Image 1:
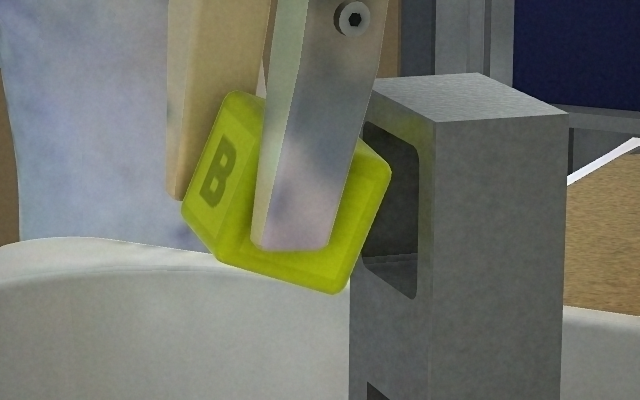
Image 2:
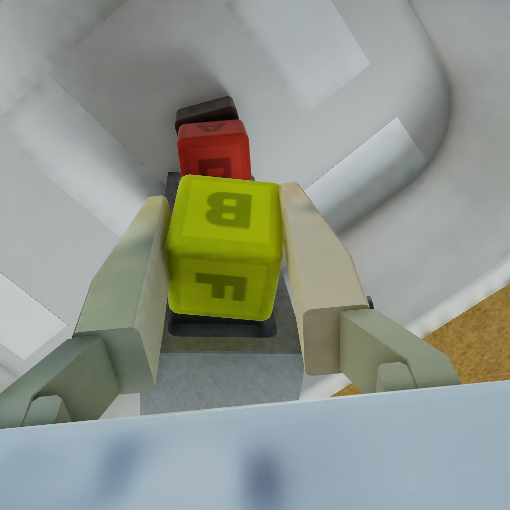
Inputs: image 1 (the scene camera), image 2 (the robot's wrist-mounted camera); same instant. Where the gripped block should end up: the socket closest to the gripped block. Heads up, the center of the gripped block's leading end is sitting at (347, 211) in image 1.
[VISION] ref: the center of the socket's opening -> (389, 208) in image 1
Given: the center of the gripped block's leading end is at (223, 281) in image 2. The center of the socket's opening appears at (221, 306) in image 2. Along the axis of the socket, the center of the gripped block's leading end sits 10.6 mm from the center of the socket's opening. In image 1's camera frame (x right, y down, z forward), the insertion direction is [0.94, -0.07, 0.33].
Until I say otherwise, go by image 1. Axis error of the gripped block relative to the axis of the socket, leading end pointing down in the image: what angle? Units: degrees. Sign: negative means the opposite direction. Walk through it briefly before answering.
Leading end at (347, 211)
30 mm back along its center line: (236, 177)
If it were straight, that would be at (227, 220)
The difference has a component of 43.0 px up in the image
At about 4.29 px/mm, that's 43.0 / 4.29 = 10.0 mm
Its rear end leans asin(10.0 / 30) = 19° that way, so its leading end points down in the image
So: 19
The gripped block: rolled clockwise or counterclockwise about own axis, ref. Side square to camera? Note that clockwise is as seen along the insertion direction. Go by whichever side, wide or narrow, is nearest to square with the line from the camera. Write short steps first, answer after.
Across its leading end, its midline runs from (321, 274) to (374, 148)
Square to the camera, that would run from (327, 277) to (368, 145)
So it's rolled about 13° clockwise
So: clockwise
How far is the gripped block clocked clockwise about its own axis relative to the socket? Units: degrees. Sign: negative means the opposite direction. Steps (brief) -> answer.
Across its leading end, its midline runs from (321, 274) to (374, 148)
Matched to the socket, that would run from (324, 276) to (371, 146)
So it's rolled about 6° clockwise
So: 6
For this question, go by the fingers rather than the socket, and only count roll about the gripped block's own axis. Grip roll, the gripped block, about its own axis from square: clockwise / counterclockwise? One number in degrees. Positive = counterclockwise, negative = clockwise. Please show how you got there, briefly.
Across its leading end, its midline runs from (321, 274) to (374, 148)
Square in the fingers, that would run from (324, 276) to (371, 146)
So it's rolled about 6° clockwise
So: -6
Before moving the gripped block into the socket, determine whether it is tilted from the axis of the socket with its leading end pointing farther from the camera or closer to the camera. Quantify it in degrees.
7 degrees farther
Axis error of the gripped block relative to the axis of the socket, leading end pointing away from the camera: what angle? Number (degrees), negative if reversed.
7
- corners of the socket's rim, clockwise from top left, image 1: (362, 118), (419, 149), (416, 303), (360, 264)
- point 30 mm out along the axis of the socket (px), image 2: (226, 231)
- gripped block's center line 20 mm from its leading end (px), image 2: (226, 242)
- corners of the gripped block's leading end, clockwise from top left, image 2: (183, 243), (270, 251), (268, 324), (169, 315)
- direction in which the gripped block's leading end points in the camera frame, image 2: [-0.09, 0.67, 0.74]
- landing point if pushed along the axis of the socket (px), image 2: (221, 306)
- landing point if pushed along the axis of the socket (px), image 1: (389, 208)
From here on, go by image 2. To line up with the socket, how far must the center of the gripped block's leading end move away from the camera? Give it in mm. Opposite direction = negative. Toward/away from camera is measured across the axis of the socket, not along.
0.1
